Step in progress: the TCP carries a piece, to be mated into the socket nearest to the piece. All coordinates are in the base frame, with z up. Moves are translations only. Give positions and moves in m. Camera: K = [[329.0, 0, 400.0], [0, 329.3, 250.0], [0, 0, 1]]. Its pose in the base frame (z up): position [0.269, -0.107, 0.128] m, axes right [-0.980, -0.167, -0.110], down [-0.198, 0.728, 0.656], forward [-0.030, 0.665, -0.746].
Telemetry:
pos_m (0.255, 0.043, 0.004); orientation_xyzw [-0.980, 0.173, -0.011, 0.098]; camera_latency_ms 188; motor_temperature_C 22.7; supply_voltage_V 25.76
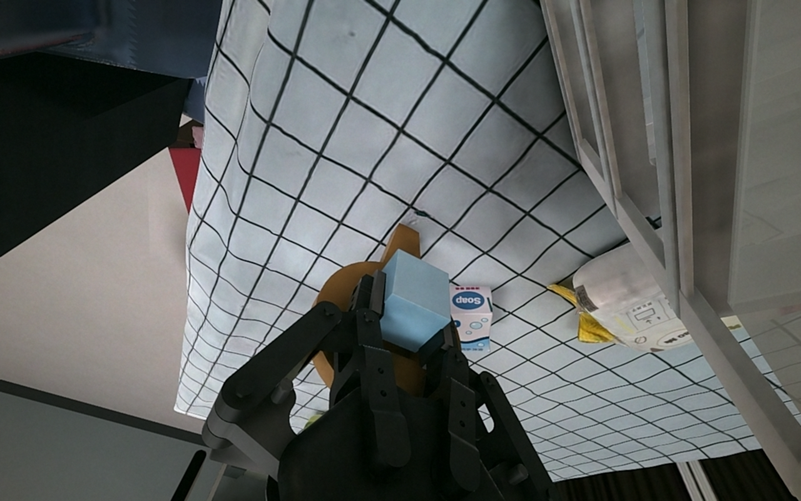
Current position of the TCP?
(0.255, 0.043, 0.004)
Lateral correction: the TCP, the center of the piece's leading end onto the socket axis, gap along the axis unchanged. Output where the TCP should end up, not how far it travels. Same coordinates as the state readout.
(0.251, 0.044, 0.006)
